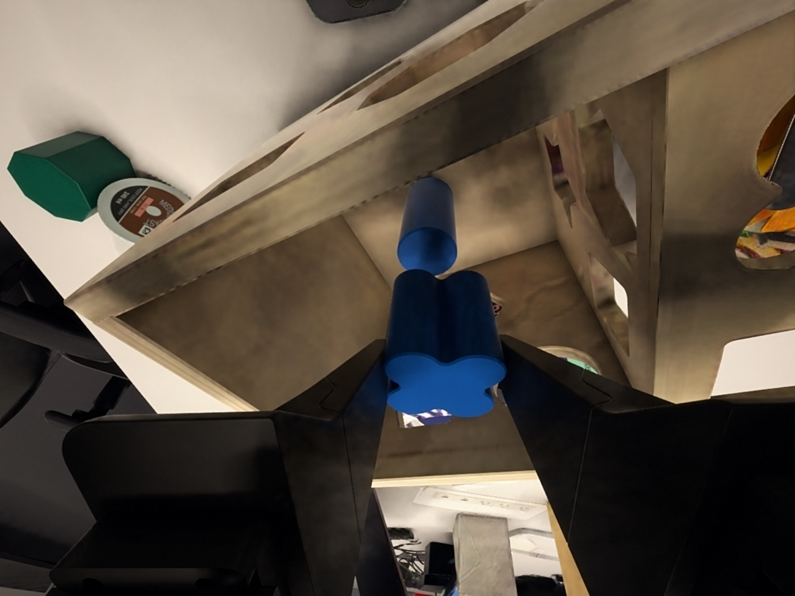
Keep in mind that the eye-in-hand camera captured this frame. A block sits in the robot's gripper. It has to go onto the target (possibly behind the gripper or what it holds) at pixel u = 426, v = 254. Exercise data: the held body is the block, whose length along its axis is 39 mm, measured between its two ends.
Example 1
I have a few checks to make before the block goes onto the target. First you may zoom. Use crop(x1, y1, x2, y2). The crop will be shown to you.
crop(320, 200, 550, 430)
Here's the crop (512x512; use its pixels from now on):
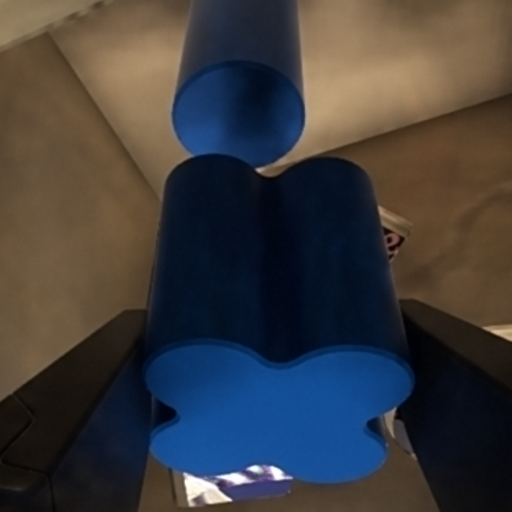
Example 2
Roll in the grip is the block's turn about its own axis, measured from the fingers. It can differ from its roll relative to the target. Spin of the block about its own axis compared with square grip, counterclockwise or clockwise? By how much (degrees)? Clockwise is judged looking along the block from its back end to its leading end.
Clockwise, 3°
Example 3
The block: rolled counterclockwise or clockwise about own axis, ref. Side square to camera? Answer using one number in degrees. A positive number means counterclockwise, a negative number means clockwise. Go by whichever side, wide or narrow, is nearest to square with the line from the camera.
-5
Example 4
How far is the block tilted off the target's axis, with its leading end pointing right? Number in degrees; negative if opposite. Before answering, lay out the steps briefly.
Leading end at (263, 231)
30 mm back along its center line: (268, 367)
If it were straight, that would be at (263, 366)
The difference has a component of 5.7 px right
At about 6.56 px/mm, that's 5.7 / 6.56 = 0.9 mm
Its back end leans asin(0.9 / 30) = 2° that way, so its leading end points left
=> -2
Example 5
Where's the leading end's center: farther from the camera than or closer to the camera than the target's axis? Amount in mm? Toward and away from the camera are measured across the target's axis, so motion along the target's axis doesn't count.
Farther, 2.5 mm
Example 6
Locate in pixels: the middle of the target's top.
(237, 121)
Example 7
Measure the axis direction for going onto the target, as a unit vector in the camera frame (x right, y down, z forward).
[0.10, -0.68, 0.73]
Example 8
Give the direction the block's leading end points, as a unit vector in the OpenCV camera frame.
[0.07, -0.68, 0.73]
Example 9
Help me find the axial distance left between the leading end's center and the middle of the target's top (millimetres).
31.1 mm
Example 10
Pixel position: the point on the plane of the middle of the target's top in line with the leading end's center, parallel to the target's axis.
(264, 131)
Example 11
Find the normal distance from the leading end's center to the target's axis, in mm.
6.3 mm
